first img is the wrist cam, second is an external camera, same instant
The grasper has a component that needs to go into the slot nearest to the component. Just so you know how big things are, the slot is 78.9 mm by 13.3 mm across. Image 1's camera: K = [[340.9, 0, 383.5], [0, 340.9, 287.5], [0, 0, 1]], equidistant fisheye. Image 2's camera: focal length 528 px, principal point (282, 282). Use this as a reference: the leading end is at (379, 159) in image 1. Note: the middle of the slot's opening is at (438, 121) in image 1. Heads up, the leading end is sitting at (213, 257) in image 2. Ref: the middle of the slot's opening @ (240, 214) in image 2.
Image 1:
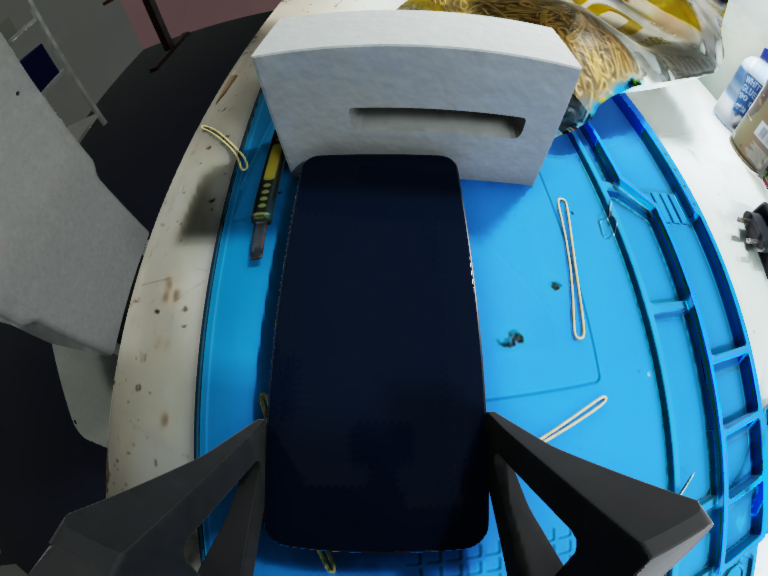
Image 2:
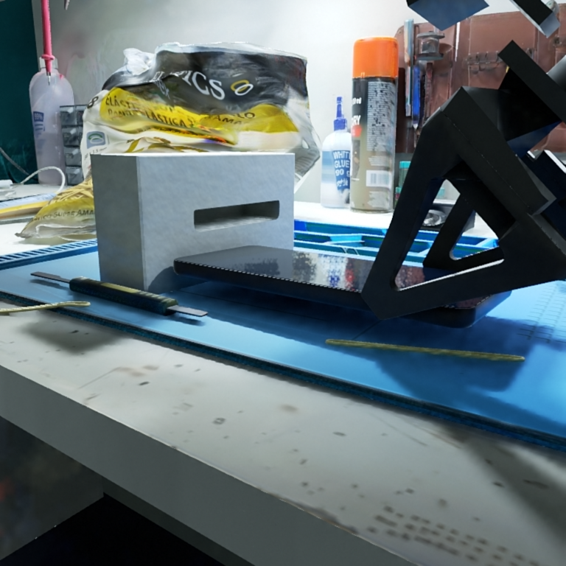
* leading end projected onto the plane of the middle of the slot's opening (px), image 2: (210, 256)
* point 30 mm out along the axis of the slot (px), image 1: (441, 167)

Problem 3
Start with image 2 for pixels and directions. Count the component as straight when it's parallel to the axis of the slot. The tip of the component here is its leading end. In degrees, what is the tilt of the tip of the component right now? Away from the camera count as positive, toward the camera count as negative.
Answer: -3°

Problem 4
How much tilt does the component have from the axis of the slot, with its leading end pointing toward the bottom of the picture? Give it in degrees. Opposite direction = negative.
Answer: 1
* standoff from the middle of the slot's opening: 2.6 mm
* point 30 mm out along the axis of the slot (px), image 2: (276, 219)
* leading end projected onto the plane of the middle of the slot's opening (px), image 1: (379, 155)

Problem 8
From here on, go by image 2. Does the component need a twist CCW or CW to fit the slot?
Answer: It needs a 2° twist CCW.

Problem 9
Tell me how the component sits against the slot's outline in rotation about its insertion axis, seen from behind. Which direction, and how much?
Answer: Clockwise, 2 degrees
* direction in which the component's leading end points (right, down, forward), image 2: [-0.81, -0.14, 0.57]
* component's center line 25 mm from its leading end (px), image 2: (245, 262)

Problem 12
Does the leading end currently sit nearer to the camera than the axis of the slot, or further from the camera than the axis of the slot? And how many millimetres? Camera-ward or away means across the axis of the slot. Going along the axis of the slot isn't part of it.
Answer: 20.9 mm nearer

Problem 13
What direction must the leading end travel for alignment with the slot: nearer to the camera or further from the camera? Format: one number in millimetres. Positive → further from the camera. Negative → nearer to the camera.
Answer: 20.9
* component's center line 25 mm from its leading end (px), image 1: (378, 197)

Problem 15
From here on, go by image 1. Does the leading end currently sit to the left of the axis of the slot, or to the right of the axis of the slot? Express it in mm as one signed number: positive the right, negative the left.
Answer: -27.1

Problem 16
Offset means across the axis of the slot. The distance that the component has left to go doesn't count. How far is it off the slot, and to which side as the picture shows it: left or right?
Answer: 27.1 mm to the left

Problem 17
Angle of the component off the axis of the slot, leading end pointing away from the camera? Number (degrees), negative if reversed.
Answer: 1
